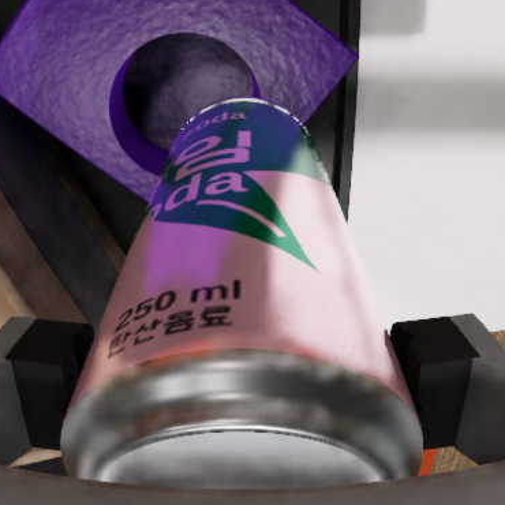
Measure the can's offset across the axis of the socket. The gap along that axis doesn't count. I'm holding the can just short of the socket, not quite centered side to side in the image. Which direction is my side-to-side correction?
Leftward.
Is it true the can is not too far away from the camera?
No
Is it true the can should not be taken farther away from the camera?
Yes
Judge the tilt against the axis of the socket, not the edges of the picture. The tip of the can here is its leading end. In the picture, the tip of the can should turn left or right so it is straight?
left
